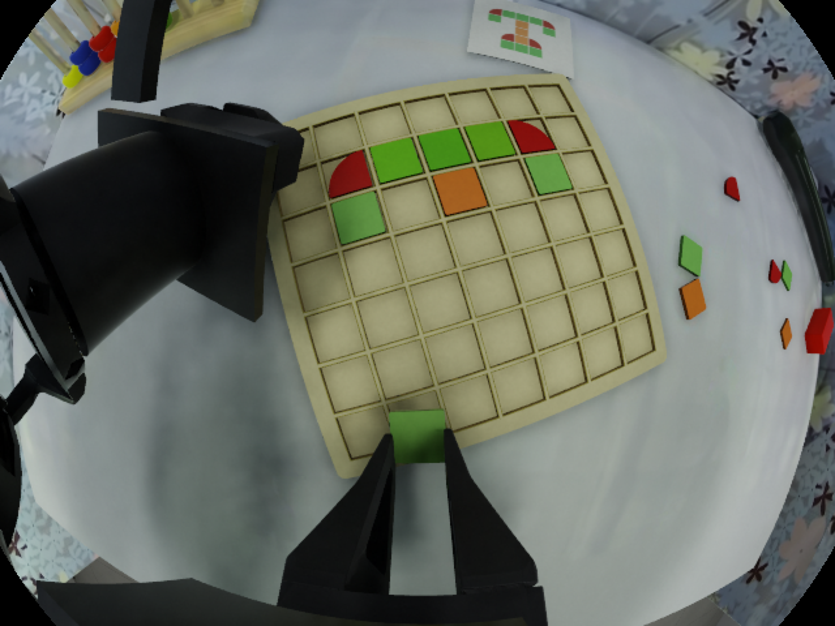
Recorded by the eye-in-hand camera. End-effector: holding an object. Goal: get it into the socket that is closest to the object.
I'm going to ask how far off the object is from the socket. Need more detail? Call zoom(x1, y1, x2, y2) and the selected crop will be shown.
zoom(330, 370, 470, 510)
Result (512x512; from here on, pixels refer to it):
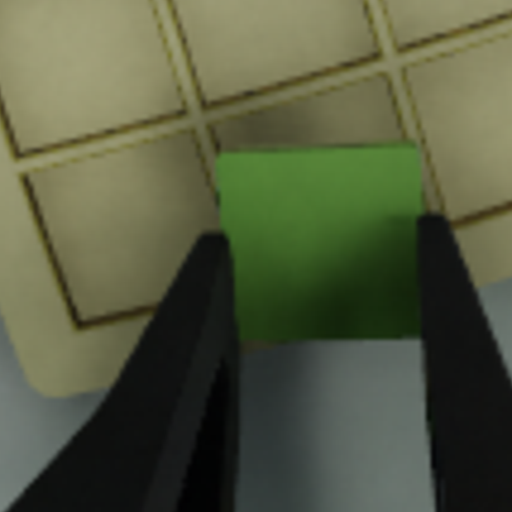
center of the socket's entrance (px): [322, 182]
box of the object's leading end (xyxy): [220, 137, 432, 332]
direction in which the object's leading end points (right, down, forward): [0.14, 0.10, 0.99]
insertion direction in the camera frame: [-0.04, 0.03, 1.00]
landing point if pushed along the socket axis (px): [318, 179]
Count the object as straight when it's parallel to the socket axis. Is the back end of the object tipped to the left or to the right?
left
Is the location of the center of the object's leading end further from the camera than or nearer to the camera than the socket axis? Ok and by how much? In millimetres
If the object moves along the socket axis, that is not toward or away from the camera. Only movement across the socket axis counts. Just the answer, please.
0.5 mm nearer
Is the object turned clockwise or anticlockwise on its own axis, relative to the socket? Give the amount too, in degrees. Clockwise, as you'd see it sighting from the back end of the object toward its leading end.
12° clockwise
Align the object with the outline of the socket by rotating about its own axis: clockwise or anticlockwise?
anticlockwise
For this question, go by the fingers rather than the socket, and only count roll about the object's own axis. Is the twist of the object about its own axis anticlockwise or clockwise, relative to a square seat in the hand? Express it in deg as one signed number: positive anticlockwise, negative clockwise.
1
